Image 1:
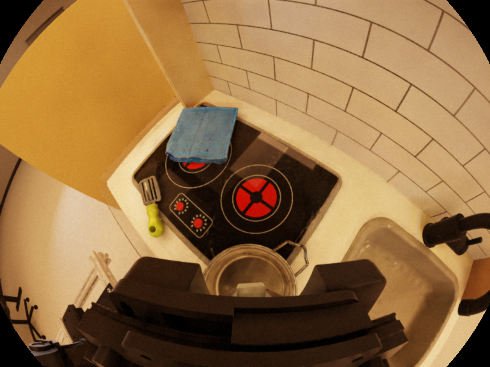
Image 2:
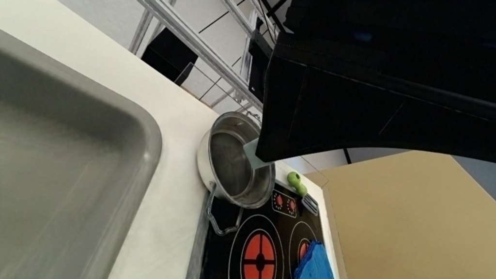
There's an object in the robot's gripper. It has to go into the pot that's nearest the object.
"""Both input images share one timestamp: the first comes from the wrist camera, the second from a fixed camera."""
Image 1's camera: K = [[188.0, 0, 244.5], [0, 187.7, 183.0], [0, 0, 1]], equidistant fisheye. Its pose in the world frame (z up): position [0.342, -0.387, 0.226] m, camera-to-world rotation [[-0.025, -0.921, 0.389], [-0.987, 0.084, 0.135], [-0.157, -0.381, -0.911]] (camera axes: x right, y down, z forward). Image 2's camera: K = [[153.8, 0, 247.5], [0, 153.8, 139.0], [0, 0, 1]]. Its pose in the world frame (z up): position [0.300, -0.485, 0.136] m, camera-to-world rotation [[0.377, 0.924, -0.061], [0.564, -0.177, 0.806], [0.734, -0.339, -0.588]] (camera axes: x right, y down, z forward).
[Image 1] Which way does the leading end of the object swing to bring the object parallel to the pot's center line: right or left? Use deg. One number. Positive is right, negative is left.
6.7
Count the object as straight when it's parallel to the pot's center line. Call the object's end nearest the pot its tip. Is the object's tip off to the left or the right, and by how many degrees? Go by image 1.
The left, 6.7°
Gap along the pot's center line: 13 mm
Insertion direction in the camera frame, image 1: [0.16, 0.38, 0.91]
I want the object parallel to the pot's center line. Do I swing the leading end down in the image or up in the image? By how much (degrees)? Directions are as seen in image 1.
1.7° down
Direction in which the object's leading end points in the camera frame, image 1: [0.04, 0.36, 0.93]
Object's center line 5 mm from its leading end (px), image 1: [251, 296]
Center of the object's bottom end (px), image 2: [254, 154]
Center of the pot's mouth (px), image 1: [246, 292]
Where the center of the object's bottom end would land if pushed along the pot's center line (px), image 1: [253, 292]
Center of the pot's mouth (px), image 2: [248, 155]
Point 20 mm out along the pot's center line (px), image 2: [263, 150]
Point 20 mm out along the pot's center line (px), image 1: [243, 296]
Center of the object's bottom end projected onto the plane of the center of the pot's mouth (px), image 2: [245, 157]
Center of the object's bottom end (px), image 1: [251, 295]
